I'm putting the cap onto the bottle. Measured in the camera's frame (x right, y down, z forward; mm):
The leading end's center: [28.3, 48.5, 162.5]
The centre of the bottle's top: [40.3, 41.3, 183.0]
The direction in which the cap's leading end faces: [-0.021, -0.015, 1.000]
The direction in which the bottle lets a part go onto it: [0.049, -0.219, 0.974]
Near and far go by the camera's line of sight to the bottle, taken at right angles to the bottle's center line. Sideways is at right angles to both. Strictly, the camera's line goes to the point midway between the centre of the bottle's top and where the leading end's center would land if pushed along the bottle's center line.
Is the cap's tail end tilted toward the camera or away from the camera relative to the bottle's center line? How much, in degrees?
Toward, 10°
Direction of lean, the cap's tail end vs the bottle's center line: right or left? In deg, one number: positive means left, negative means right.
-7
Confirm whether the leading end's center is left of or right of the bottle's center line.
Left
